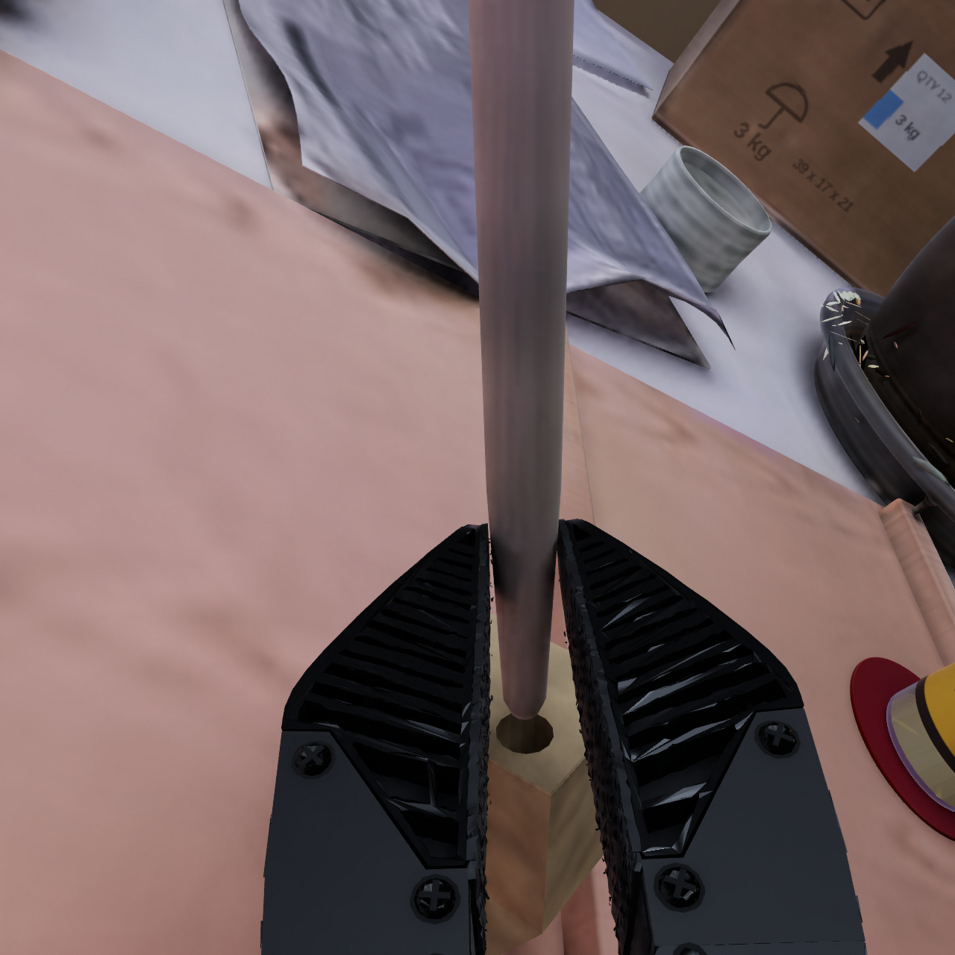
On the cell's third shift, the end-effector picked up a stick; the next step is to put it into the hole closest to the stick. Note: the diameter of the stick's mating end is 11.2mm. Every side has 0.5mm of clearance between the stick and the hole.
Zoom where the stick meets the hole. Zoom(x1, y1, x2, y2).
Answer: zoom(440, 570, 670, 800)
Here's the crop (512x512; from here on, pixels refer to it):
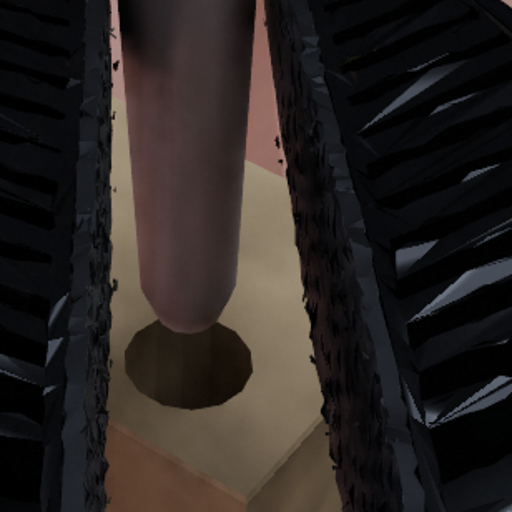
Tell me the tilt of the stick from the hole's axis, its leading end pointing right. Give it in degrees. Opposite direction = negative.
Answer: 1.7
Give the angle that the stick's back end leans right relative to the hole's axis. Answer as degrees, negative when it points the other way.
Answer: -1.7
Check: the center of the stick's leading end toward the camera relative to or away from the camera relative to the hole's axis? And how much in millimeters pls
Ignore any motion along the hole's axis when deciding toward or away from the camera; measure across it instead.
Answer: 0 mm
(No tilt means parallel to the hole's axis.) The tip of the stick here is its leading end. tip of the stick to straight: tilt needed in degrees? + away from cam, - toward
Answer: -9.0°
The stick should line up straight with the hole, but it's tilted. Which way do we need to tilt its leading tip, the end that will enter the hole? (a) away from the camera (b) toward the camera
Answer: b
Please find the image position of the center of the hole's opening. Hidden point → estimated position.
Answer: [188, 361]
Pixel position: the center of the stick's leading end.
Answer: [187, 305]
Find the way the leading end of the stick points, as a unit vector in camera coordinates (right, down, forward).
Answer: [0.03, 0.78, 0.62]
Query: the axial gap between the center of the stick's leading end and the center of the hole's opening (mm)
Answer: 7 mm
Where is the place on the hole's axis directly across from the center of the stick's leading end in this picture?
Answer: [190, 307]
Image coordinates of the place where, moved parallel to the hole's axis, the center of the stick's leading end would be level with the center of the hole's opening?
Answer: [185, 359]
